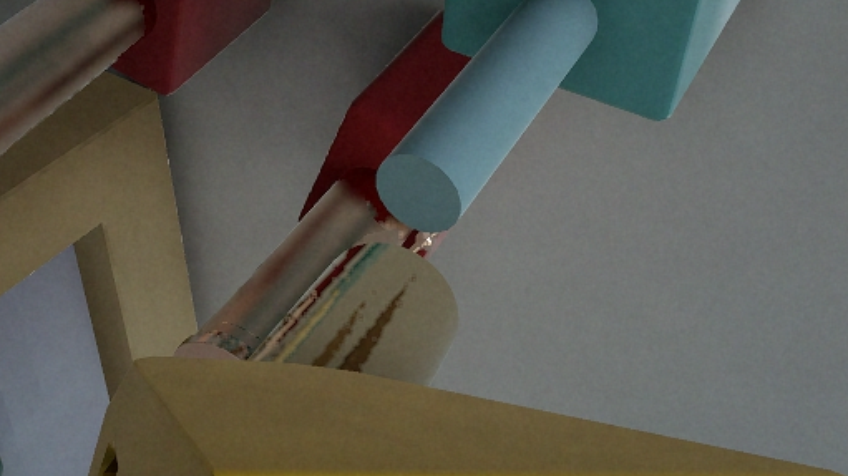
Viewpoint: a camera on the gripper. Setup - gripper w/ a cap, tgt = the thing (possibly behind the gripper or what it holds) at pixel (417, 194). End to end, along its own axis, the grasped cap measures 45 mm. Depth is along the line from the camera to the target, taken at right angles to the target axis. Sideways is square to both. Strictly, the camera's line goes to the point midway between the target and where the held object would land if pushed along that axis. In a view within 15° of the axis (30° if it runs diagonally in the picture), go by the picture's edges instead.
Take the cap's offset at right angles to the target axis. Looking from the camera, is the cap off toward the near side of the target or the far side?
Near side
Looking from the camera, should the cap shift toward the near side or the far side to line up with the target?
Far side
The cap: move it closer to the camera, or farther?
Farther
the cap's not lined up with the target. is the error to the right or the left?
to the right
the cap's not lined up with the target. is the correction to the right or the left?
to the left
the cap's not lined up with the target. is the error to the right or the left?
to the right
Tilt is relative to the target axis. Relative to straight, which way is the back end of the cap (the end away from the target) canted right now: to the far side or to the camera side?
Camera side
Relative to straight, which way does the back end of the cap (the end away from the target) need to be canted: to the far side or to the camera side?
Far side
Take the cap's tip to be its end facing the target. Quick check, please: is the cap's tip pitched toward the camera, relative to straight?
No
